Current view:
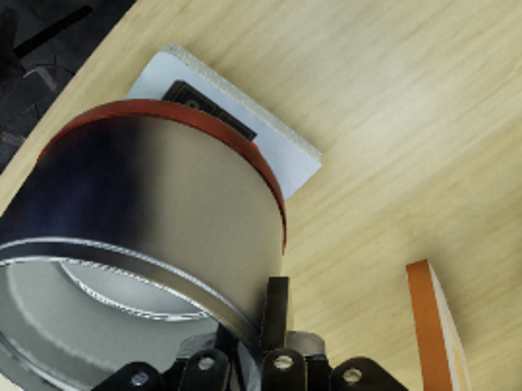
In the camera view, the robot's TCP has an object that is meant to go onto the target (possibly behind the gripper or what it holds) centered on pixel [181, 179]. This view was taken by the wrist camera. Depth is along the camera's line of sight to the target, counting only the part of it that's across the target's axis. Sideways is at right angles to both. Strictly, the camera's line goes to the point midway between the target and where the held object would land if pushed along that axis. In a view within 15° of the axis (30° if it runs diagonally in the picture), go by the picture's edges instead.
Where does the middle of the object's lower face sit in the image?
(160, 205)
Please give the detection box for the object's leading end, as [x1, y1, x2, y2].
[45, 96, 284, 286]
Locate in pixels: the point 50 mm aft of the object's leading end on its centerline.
(130, 290)
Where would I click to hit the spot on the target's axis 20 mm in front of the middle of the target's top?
(171, 203)
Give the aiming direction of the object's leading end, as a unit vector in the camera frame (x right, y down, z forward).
[0.13, -0.68, 0.72]
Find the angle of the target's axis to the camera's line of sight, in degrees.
35 deg
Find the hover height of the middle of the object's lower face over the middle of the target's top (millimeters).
19.5 mm
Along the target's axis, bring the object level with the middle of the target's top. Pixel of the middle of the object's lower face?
(170, 182)
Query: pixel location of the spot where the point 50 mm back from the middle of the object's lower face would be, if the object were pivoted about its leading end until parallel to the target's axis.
(127, 280)
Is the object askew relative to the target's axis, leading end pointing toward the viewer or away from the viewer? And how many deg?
toward, 6 deg
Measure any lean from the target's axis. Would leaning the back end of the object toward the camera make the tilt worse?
No
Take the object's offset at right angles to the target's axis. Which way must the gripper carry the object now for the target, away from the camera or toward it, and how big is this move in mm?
Toward the camera, 4.4 mm.
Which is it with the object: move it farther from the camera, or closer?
Move it closer to the camera, 4.4 mm.
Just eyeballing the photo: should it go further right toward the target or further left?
It should go further right.
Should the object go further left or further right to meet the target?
right
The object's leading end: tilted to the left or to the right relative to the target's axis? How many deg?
left, 3 deg
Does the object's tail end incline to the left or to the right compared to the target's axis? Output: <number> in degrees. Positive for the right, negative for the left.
+3
